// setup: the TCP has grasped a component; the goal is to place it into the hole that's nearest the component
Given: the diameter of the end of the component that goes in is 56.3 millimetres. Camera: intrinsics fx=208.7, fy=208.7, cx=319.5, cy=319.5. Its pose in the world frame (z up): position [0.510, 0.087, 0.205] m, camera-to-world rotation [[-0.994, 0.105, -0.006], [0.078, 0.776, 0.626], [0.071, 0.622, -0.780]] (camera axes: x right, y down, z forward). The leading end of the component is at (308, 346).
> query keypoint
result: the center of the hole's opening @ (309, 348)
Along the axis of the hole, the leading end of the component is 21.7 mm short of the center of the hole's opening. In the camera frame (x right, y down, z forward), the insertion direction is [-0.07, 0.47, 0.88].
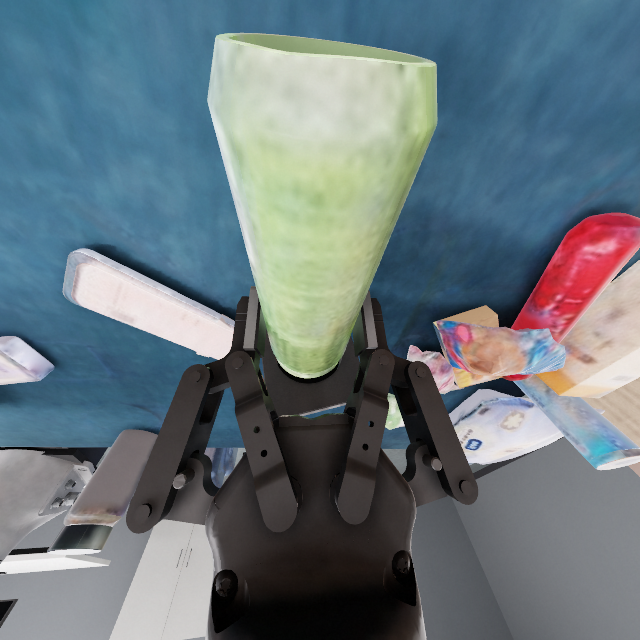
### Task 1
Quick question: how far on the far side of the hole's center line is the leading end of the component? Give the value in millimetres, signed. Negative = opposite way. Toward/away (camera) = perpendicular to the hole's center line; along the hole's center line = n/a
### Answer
-6.1
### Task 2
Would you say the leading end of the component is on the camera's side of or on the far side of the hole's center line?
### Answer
Camera's side
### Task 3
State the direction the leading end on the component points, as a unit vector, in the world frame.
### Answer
[0.13, 0.95, -0.29]
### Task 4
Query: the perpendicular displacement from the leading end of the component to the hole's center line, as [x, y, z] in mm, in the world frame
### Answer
[-1.5, -2.2, -5.6]
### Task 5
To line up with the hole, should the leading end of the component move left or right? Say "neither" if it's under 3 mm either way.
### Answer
neither
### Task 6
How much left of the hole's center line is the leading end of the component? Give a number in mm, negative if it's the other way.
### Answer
0.6
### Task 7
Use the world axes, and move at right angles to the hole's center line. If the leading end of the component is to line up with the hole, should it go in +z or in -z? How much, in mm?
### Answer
5.6 mm -z
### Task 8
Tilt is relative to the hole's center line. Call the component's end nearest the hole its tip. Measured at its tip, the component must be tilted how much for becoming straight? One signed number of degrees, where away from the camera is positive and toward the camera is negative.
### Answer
+7°
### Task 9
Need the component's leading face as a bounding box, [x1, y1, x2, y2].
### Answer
[274, 319, 340, 378]
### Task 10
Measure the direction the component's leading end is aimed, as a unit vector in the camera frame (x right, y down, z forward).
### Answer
[-0.08, 0.57, 0.82]
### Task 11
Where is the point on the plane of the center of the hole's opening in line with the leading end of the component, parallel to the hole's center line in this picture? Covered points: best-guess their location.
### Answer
(307, 355)
